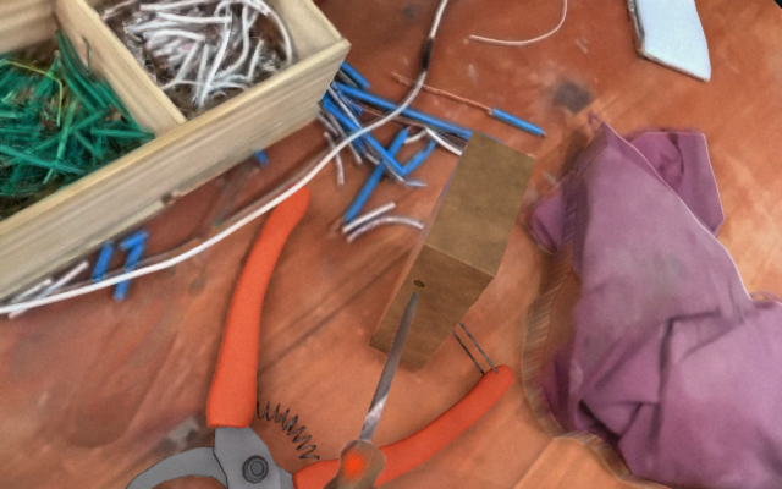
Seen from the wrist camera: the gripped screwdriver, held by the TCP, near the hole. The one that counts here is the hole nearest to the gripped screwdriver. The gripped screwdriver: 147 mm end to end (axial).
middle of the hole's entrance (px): (419,283)
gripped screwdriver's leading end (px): (415,294)
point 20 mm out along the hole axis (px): (401,325)
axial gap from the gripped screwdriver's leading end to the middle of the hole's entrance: 7 mm
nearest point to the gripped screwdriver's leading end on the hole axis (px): (413,297)
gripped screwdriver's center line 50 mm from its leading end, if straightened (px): (366,410)
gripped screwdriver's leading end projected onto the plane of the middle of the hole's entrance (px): (421,279)
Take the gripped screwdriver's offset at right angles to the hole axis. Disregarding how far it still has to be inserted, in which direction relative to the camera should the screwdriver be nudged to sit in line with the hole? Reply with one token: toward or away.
away
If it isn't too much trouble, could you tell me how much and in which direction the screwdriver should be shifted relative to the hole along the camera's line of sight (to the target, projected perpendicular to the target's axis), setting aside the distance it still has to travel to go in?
3 mm away from the camera
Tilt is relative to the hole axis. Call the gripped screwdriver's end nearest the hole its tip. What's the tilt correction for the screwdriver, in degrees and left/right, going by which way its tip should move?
3.2° right
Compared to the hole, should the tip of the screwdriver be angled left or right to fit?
Right.
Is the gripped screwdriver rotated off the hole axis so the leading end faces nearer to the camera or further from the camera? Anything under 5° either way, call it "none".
further
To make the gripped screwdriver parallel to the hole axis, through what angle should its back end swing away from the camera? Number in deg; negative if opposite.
8.7
